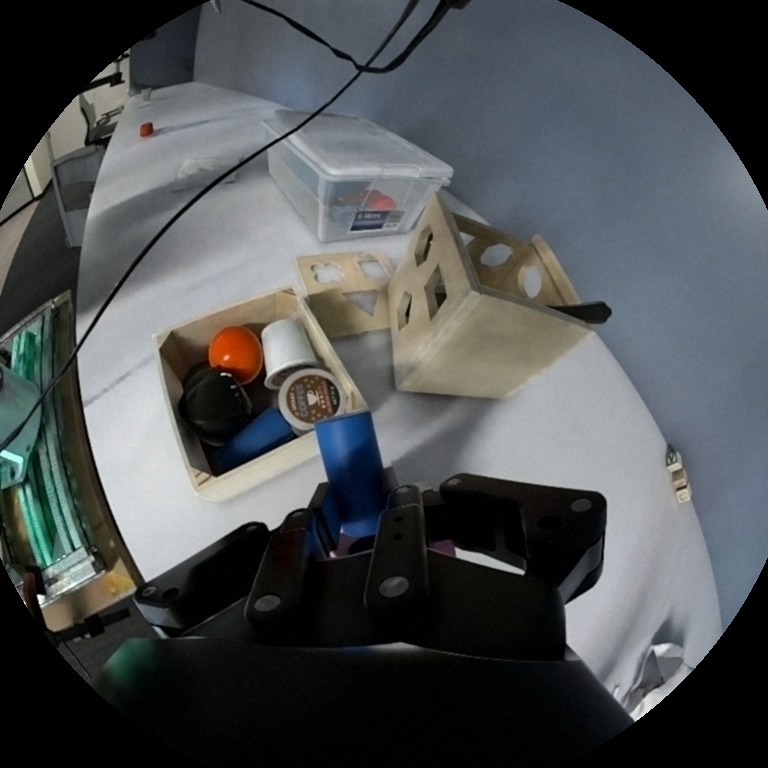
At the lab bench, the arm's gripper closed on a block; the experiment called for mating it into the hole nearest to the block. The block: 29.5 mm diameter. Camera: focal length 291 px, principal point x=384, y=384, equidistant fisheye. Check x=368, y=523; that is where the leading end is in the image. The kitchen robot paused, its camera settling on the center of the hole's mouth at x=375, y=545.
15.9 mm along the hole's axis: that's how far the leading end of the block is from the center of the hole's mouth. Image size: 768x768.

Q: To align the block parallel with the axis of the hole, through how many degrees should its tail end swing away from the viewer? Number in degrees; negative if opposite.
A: 0

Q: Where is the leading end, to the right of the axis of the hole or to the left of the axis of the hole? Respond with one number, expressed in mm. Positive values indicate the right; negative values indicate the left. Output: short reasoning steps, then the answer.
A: Leading end at x=368, y=523, hole at x=375, y=545
Gap along the axis ≈ 15.9 mm
Pushed straight in, it lands at x=375, y=547
Its miss has a component of 0.7 px to the left
Scale that way ≈ 1.8 px/mm
Offset = 0.7 / 1.8 = 0.4 mm
=> -0.4

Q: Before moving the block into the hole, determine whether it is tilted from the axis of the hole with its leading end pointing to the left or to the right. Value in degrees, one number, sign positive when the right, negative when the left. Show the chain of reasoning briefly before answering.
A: Leading end at x=368, y=523
50 mm back along its center line: x=346, y=435
If it were straight, that would be at x=346, y=435
The difference has a component of 0.2 px to the right
At about 1.99 px/mm, that's 0.2 / 1.99 = 0.1 mm
Its tail end leans asin(0.1 / 50) = 0° that way
=> 0
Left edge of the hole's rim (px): x=349, y=552
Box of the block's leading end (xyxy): [342, 511, 395, 537]
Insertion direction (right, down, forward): [0.22, 0.98, -0.01]
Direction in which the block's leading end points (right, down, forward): [0.22, 0.98, -0.01]
